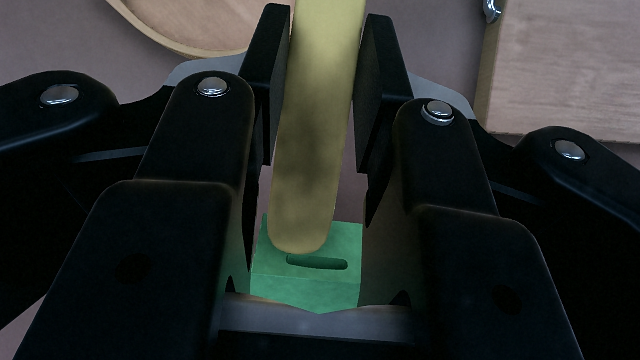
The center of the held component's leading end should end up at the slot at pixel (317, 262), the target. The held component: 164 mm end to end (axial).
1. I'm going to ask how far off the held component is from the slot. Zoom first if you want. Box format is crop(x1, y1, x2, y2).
crop(170, 40, 490, 360)
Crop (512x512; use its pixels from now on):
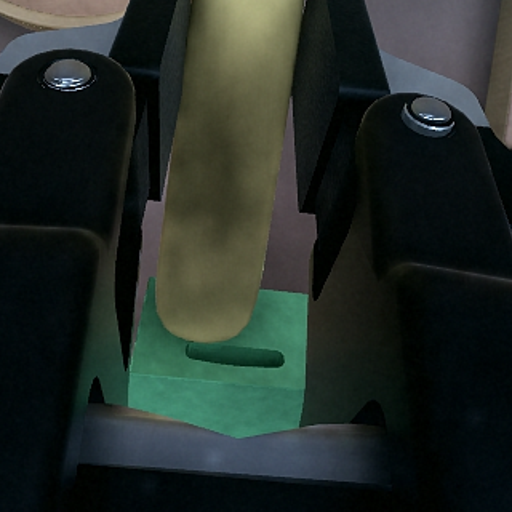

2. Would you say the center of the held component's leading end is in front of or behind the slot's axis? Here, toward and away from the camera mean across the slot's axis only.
Behind

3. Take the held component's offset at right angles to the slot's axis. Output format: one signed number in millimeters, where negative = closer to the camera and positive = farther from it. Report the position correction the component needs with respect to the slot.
-2.0

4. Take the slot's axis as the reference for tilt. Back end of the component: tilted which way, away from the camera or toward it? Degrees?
Away from the camera, 6°

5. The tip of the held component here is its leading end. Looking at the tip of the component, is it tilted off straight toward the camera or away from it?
Toward
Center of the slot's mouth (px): [235, 355]
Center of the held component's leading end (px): [200, 339]
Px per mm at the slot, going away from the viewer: 3.4
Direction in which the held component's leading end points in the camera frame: [-0.15, 0.81, 0.57]

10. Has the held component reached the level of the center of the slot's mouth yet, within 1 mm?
Yes
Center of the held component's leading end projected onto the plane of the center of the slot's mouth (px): [199, 341]
